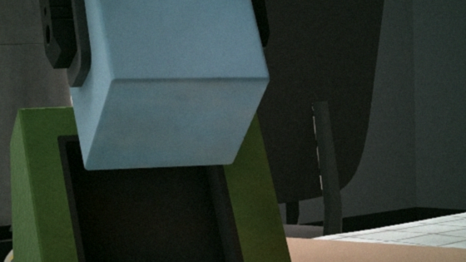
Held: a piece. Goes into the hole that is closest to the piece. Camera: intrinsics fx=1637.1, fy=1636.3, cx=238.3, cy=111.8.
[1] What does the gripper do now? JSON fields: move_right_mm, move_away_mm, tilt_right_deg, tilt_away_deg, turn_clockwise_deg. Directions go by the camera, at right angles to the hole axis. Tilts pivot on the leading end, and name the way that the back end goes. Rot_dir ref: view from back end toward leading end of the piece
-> {"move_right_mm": 13.3, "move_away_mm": -18.5, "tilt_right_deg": 0, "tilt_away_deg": -1, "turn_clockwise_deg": 0}

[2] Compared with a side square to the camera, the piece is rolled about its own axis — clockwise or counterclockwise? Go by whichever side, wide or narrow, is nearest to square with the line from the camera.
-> counterclockwise

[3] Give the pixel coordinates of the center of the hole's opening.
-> (150, 204)

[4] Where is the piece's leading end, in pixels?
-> (145, 103)

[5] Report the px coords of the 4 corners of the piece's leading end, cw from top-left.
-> (60, 42), (204, 38), (233, 165), (83, 173)

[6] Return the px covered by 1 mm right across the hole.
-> 3.0

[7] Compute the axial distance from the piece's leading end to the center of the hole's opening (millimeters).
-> 27.8 mm

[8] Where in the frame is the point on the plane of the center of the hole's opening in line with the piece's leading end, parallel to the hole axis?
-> (130, 146)

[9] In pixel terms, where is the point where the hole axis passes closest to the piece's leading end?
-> (167, 162)
